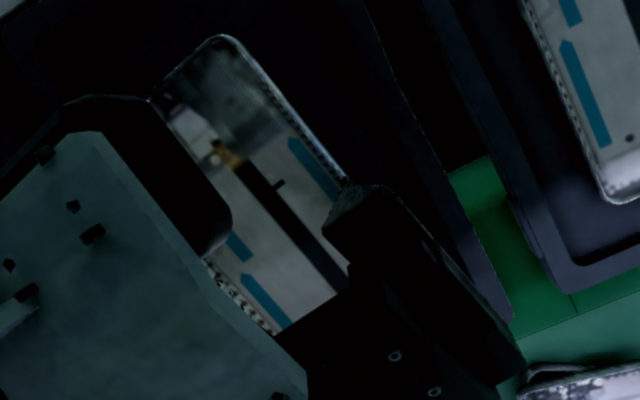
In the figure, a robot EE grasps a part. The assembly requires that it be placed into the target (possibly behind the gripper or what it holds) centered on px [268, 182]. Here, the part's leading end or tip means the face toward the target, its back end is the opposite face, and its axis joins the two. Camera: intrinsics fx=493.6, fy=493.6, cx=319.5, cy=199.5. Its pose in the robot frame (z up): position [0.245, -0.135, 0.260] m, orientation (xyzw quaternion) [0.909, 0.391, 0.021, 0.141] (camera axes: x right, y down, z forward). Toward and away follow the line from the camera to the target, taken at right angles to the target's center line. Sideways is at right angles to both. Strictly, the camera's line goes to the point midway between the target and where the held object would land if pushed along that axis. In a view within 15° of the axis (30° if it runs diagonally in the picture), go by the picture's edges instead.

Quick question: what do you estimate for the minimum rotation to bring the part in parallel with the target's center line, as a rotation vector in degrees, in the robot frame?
[-3, -1, 0]
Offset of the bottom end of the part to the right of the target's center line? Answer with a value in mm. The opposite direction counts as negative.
21.4
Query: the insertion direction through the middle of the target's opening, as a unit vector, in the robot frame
[0.00, 0.00, -1.00]
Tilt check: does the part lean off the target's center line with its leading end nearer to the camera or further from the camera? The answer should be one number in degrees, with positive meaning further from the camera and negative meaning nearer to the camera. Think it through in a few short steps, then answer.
Leading end at (290, 240)
10 mm back along its center line: (286, 250)
If it were straight, that would be at (287, 249)
The difference has a component of 1.4 px further from the camera
At about 2.23 px/mm, that's 1.4 / 2.23 = 0.6 mm
Its back end leans asin(0.6 / 10) = 3° that way, so its leading end points nearer to the camera
=> -3
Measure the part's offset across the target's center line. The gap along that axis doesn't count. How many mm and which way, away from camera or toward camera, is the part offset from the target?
7.1 mm away from the camera.
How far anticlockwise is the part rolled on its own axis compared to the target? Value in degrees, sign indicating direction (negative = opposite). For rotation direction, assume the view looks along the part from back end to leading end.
10
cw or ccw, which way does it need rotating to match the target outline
cw
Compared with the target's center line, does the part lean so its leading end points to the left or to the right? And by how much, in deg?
0°
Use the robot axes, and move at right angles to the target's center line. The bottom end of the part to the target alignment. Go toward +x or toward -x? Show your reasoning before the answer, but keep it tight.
Move to the right ≈ -21.4 mm, along [0.95, 0.32, 0.00]
Move further from the camera ≈ -7.1 mm, along [0.32, -0.95, 0.00]
x: -21.4 × 0.95 + -7.1 × 0.32 = -22.6 mm
=> -x
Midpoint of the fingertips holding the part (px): (289, 241)
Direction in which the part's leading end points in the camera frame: [0.10, -0.32, 0.94]
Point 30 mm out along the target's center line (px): (257, 199)
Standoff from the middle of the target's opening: 38.7 mm
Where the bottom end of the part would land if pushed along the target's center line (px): (300, 214)
